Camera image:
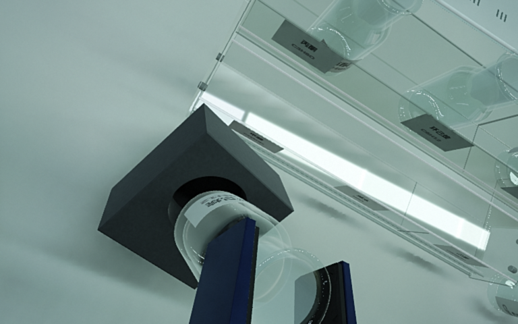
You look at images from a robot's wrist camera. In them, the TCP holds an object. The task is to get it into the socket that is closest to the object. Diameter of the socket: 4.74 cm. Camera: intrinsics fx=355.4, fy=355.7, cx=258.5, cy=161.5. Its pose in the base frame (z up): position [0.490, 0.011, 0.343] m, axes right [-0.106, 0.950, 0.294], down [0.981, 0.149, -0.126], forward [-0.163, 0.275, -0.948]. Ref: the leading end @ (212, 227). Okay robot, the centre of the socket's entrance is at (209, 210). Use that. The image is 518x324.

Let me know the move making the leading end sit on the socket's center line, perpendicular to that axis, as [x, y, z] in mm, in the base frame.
[-2.2, -2.0, 1.6]
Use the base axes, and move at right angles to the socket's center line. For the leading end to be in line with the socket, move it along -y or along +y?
-y
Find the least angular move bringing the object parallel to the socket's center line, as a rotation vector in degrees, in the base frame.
[7, 23, -5]
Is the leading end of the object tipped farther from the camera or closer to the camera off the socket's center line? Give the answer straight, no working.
farther
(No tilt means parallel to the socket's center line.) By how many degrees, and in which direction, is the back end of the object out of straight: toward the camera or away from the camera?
21°, toward the camera
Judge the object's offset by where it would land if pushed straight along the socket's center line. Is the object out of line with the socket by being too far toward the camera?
No
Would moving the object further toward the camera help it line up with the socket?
Yes
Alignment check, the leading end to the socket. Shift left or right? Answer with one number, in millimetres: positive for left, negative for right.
1
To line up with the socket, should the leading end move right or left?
left
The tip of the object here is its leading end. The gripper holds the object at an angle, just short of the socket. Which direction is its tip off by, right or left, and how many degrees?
Left, 15 degrees
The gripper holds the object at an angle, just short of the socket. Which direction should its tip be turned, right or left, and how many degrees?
Right, 15 degrees
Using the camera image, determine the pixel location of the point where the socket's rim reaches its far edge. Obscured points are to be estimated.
(212, 241)
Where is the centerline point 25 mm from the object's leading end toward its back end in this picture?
(227, 241)
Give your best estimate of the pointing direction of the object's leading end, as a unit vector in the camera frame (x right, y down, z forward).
[-0.40, -0.11, 0.91]
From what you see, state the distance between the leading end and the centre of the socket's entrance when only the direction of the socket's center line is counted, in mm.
12
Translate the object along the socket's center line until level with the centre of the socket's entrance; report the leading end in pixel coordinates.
(211, 214)
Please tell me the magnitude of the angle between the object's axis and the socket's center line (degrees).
25
